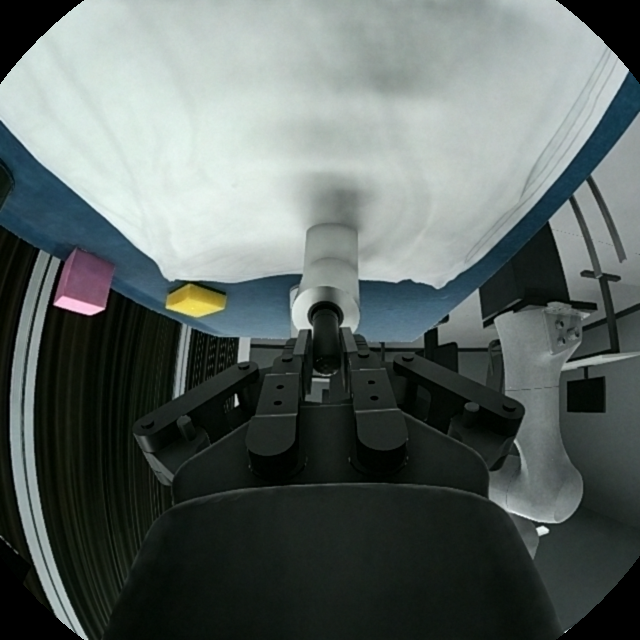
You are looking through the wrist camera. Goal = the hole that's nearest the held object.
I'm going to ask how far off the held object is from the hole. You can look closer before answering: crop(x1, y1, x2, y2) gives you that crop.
crop(280, 280, 400, 400)
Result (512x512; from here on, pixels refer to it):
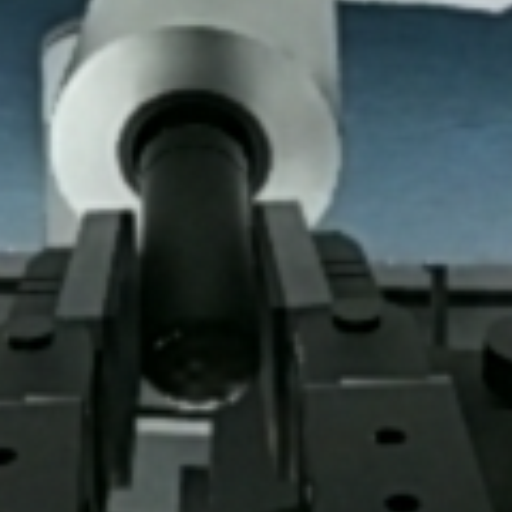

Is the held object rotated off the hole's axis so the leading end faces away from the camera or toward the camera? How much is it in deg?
away, 1.3°

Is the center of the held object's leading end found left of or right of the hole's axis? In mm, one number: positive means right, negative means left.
+0.1

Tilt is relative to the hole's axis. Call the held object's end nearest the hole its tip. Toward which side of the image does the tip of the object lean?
Left

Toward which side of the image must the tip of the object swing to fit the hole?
Right

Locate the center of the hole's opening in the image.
(193, 156)

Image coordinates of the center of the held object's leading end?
(192, 168)

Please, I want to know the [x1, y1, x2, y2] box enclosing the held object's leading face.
[139, 123, 245, 212]

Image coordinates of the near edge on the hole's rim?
(201, 103)

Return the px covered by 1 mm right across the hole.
6.5

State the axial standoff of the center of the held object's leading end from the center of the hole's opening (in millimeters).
4.1 mm

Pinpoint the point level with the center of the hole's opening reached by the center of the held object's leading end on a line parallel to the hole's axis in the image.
(194, 154)

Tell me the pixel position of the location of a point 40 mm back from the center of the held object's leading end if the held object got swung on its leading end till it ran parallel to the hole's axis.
(166, 346)

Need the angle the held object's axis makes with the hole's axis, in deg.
5.8°
